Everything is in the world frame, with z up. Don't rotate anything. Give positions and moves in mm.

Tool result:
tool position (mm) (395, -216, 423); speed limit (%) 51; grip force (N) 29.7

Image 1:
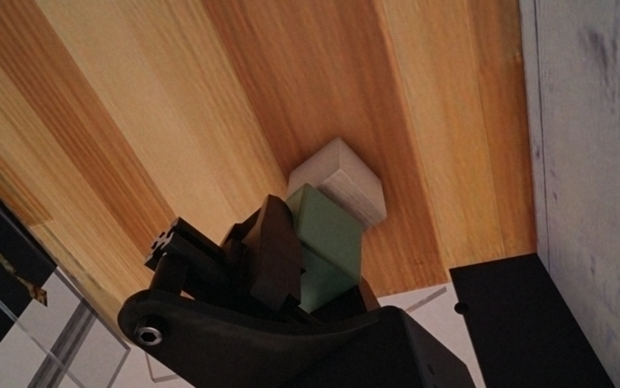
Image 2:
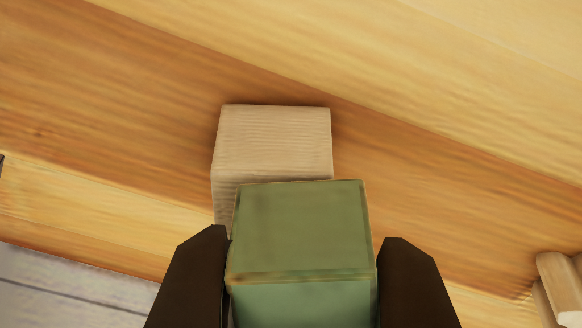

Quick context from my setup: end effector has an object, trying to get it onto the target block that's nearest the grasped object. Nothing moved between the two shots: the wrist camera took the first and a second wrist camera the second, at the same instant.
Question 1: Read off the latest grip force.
29.7 N

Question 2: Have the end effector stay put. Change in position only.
(0, 0, 0)
